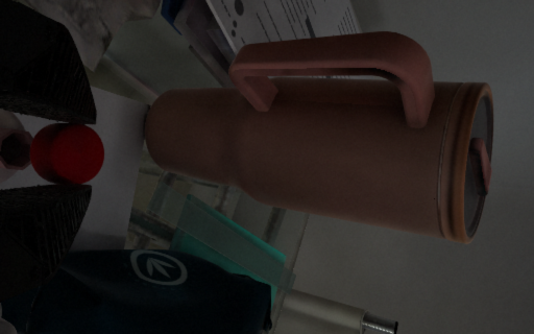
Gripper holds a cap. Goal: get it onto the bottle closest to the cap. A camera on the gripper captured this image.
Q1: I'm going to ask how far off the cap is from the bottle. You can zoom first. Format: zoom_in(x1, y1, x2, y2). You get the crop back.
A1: zoom_in(0, 100, 130, 230)
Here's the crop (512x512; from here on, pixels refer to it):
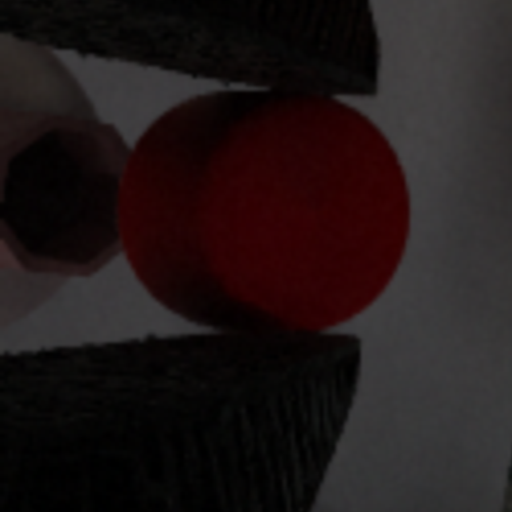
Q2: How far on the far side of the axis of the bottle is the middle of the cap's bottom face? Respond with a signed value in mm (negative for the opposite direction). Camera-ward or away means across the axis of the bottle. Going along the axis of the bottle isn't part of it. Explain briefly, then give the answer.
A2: Leading end at (225,210), bottle at (70,196)
Gap along the axis ≈ 33.6 mm
Pushed straight on, it lands at (49,183)
Its miss has a component of 23.2 px towards the camera
Scale that way ≈ 8.84 px/mm
Offset = 23.2 / 8.84 = 2.6 mm
Answer: -2.6
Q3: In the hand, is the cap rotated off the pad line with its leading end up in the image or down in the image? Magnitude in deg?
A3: Down, 2°
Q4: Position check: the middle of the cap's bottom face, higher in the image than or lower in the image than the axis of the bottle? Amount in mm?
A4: Higher, 1.1 mm
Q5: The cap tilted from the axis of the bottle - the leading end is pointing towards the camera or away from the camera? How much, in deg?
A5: Away, 2°
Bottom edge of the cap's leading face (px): (209,327)
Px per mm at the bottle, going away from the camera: 8.8
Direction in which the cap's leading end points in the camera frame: [-0.82, -0.04, 0.57]
